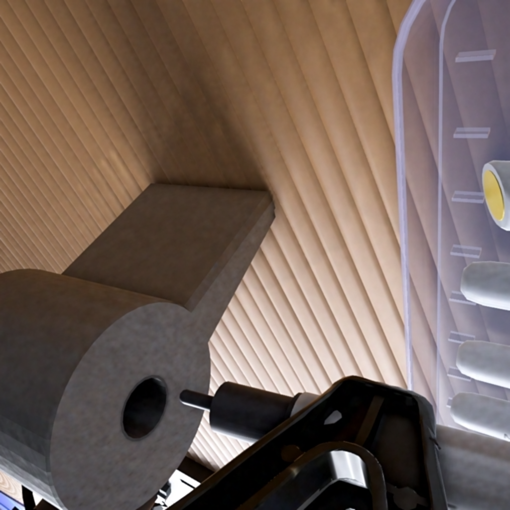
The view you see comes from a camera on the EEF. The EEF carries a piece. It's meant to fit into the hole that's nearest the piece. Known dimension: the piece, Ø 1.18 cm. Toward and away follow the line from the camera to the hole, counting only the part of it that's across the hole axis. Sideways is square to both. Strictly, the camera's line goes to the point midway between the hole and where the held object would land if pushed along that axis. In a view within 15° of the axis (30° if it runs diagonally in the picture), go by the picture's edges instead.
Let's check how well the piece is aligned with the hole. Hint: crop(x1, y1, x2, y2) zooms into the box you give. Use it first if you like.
crop(90, 210, 350, 470)
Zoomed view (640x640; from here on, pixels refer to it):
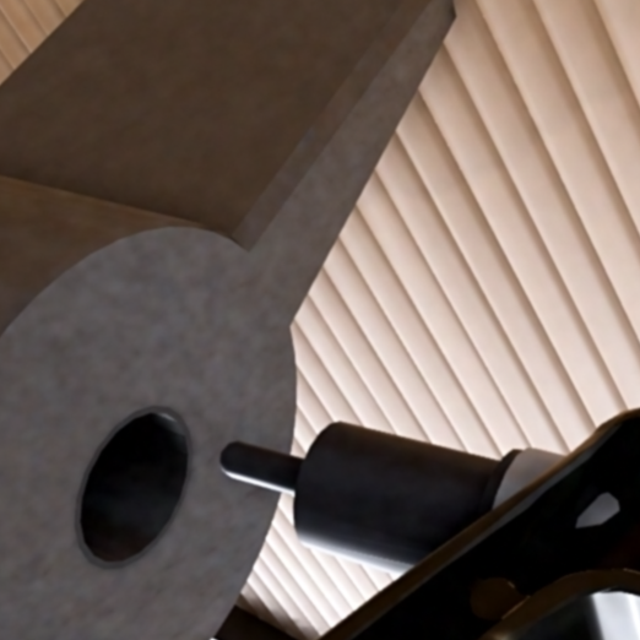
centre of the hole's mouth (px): x=137, y=486
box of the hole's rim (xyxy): [80, 413, 187, 561]
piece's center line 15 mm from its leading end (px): x=392, y=502
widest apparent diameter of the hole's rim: 159 px
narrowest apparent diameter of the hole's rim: 92 px
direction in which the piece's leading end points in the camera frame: [-0.89, -0.09, 0.46]
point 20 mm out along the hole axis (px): x=331, y=566
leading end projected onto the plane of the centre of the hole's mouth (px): x=129, y=420
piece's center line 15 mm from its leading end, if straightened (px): x=384, y=515
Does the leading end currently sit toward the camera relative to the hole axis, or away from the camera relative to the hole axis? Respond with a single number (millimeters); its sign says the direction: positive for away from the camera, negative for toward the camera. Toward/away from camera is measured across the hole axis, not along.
-4
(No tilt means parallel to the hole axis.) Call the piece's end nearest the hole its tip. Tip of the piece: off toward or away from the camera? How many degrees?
Toward, 2.5°
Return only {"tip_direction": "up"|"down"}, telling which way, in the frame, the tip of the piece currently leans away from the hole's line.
{"tip_direction": "down"}
